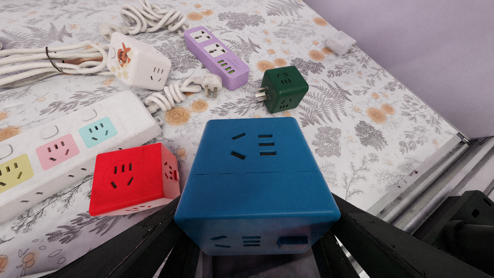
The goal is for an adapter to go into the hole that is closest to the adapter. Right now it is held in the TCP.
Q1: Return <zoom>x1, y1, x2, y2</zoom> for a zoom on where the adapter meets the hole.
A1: <zoom>170, 58, 390, 278</zoom>
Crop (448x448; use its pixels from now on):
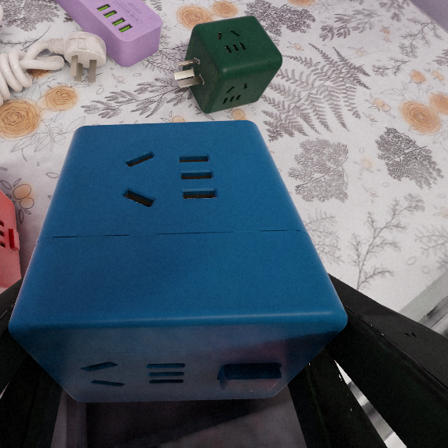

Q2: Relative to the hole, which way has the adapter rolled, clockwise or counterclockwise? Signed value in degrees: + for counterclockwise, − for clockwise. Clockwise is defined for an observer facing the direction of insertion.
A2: -13

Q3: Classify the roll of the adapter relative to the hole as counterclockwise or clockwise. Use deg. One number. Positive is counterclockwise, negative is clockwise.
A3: -13

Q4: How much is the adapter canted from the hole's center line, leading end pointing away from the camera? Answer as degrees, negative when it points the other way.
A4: +9

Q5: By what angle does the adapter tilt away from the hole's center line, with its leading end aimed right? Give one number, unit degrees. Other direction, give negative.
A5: 0

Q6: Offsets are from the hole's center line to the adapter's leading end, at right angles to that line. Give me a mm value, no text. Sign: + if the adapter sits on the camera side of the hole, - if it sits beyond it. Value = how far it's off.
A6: -1.2

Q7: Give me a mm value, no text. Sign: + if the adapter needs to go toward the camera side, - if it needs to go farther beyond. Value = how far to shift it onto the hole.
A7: 1.2
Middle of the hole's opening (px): (161, 319)
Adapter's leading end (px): (170, 301)
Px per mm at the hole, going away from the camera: 2.6
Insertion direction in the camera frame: [0.03, 0.84, 0.54]
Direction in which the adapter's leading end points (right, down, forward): [0.03, 0.75, 0.66]
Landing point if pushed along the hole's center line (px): (170, 316)
